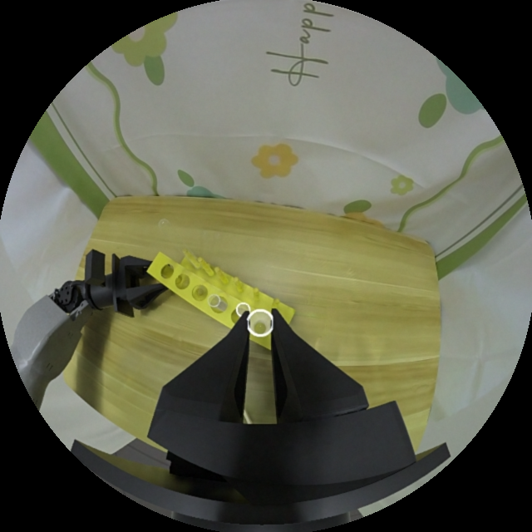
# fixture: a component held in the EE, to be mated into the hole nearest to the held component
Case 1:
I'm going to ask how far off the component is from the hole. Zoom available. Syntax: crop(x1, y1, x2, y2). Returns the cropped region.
crop(210, 280, 310, 380)
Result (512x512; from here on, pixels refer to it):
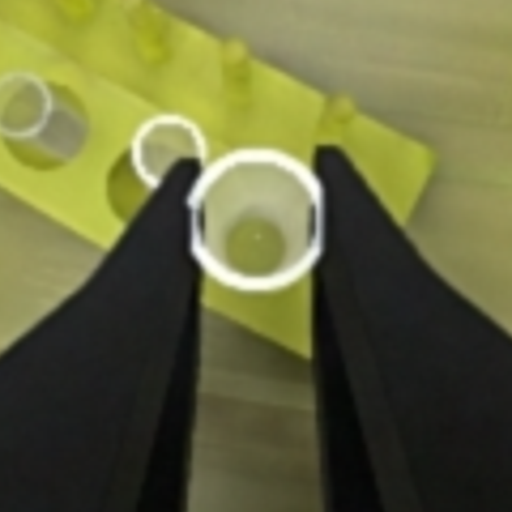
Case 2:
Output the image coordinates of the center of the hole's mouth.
(265, 249)
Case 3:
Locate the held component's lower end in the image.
(255, 248)
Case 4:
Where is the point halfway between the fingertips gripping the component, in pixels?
(256, 190)
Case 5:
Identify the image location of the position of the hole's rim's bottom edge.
(264, 295)
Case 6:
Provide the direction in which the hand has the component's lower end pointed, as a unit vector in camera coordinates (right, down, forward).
[-0.03, 0.35, 0.94]
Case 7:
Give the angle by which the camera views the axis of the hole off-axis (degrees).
1
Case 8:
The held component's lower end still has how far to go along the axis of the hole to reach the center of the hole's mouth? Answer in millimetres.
Hard to tell when looking along the axis: probably 0 to 12 mm. A look from the side would settle it.
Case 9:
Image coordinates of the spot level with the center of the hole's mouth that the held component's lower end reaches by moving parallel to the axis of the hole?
(255, 248)
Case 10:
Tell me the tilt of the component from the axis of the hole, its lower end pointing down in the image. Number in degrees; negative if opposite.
0
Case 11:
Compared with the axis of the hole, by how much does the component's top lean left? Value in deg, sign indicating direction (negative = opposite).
-1
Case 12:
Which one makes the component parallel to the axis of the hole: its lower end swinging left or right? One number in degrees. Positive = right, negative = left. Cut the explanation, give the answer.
1
